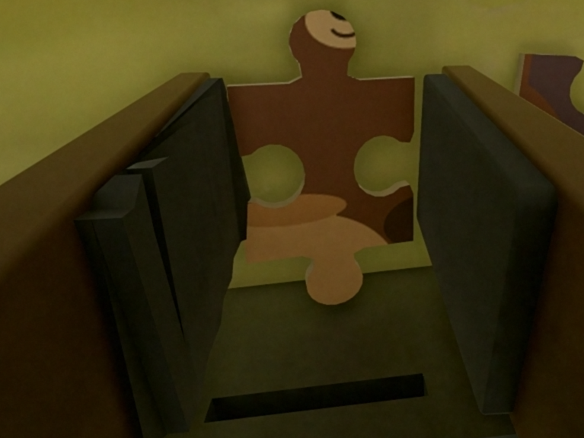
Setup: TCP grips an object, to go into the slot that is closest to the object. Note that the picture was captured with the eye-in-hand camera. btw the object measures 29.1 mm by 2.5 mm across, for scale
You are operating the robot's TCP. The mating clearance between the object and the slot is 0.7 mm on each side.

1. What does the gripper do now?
Swing the object's back end 4.0 deg to the left, pivoting on its leading end. Twist it 10.1 deg clockwise, as seen from its back end. Shift the object 4.9 mm to the left and 18.8 mm nearer to the camera. Then slide it straight in.

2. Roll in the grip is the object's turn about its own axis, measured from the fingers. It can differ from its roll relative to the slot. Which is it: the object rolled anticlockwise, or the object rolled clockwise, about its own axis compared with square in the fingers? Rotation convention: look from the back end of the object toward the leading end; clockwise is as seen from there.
Anticlockwise
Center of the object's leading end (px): (335, 300)
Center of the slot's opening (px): (317, 397)
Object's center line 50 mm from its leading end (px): (320, 10)
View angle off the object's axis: 55.5 deg
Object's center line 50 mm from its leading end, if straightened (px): (296, 11)
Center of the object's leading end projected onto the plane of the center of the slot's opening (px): (336, 308)
